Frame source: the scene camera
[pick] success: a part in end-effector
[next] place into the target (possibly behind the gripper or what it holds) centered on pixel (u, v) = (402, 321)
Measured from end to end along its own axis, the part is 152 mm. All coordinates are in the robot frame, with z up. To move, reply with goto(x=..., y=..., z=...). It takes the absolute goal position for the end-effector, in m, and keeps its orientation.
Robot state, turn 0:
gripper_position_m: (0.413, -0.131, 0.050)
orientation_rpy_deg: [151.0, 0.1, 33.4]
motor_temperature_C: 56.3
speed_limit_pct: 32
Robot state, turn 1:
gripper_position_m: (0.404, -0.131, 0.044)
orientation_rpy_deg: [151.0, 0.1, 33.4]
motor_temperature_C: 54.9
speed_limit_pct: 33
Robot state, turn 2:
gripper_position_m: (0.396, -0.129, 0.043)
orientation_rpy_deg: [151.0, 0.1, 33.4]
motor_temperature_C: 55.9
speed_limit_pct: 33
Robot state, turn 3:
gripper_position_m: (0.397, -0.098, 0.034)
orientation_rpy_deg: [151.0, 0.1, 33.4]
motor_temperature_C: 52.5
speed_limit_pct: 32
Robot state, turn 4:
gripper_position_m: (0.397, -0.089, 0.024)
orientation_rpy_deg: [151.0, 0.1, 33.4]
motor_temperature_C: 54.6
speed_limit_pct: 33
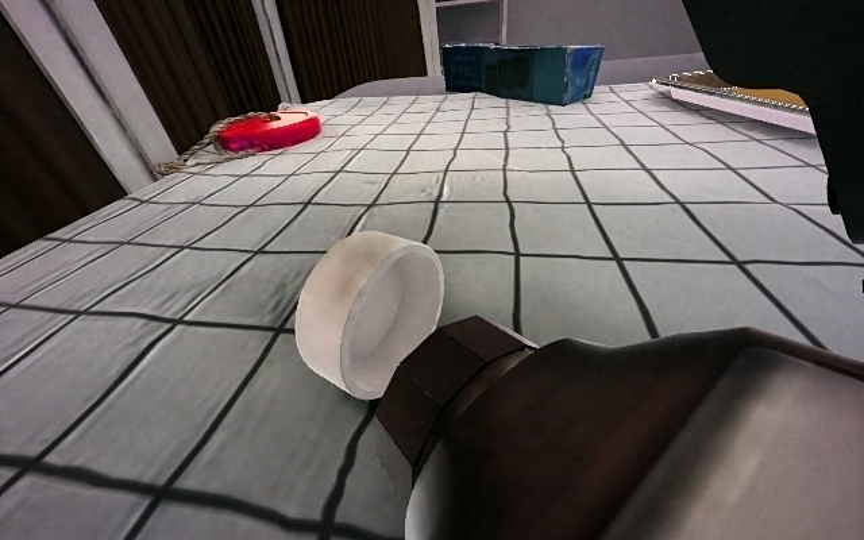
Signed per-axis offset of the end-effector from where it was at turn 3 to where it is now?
(0.000, 0.009, -0.010)

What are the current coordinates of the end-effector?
(0.397, -0.089, 0.024)

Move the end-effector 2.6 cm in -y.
goto(x=0.397, y=-0.115, z=0.024)
